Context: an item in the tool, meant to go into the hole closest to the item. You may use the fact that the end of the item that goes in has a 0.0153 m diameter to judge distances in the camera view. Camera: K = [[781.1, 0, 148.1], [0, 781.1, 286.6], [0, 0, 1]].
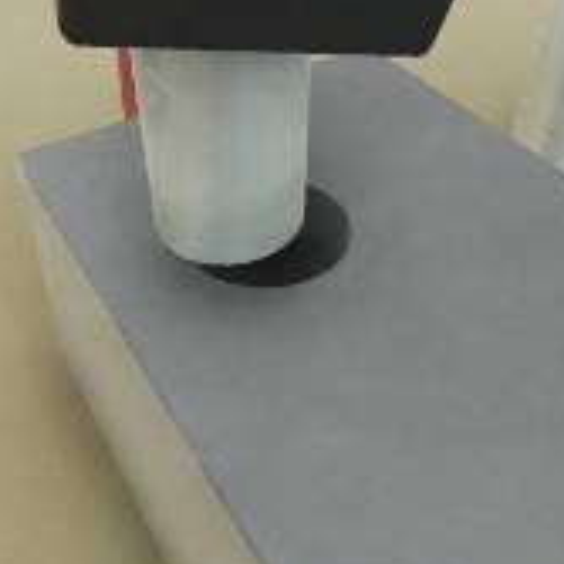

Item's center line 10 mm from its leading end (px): [224, 144]
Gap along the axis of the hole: 2.6 mm
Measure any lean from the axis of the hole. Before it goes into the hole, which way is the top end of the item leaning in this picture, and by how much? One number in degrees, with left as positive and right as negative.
2°
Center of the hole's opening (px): [263, 227]
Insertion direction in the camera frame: [0.08, 0.73, 0.68]
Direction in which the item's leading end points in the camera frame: [0.12, 0.69, 0.71]
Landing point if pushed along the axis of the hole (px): [230, 243]
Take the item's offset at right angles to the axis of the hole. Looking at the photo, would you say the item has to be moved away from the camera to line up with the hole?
Yes
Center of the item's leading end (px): [229, 224]
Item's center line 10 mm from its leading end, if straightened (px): [228, 141]
